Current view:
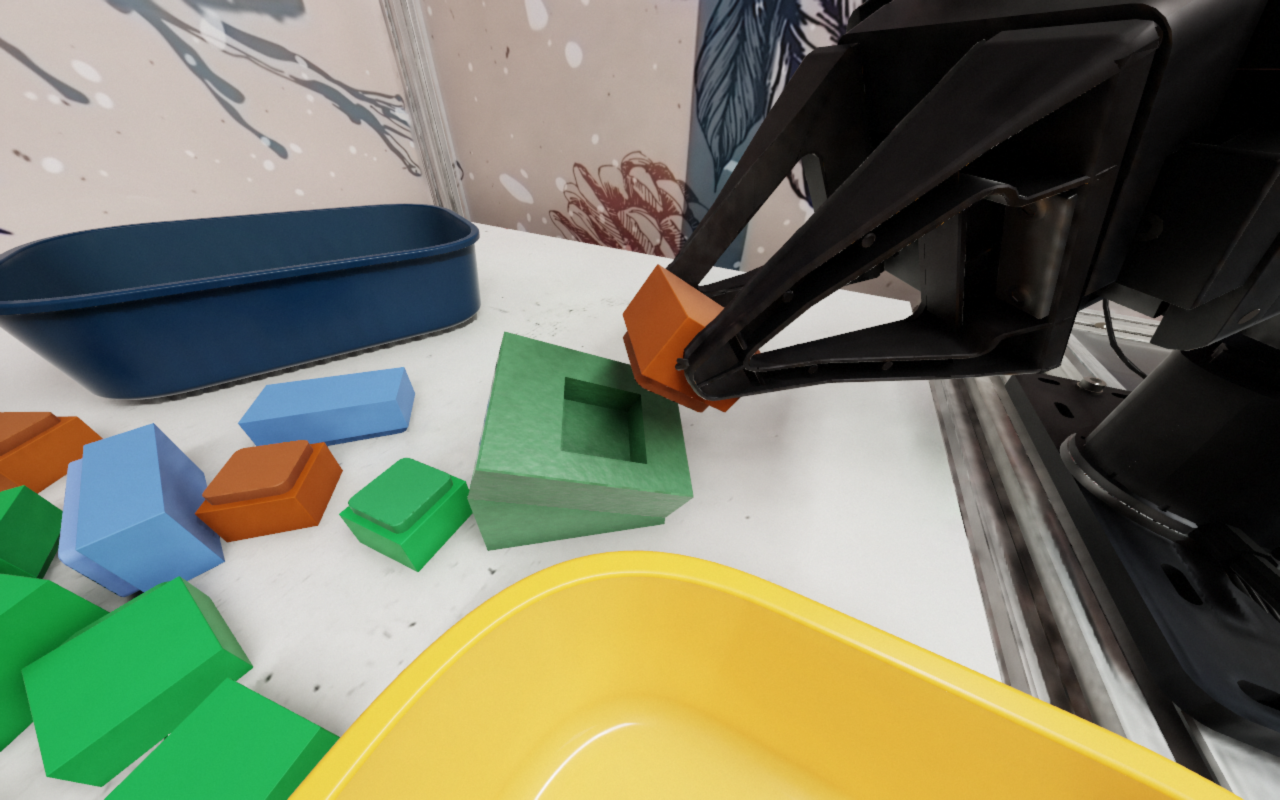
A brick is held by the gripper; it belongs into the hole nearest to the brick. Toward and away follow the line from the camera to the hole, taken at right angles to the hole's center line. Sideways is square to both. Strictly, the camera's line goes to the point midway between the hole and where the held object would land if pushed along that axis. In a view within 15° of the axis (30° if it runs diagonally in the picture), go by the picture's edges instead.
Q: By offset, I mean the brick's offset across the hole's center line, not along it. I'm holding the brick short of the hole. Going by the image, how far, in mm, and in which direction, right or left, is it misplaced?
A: 7 mm, right
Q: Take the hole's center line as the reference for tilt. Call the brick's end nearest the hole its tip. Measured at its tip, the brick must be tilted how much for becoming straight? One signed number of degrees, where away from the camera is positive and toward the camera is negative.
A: +17°
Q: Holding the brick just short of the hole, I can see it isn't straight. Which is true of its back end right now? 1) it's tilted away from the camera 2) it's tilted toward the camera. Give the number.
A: 1
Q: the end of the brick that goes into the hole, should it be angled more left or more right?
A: right
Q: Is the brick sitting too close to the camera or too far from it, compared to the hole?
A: Too close
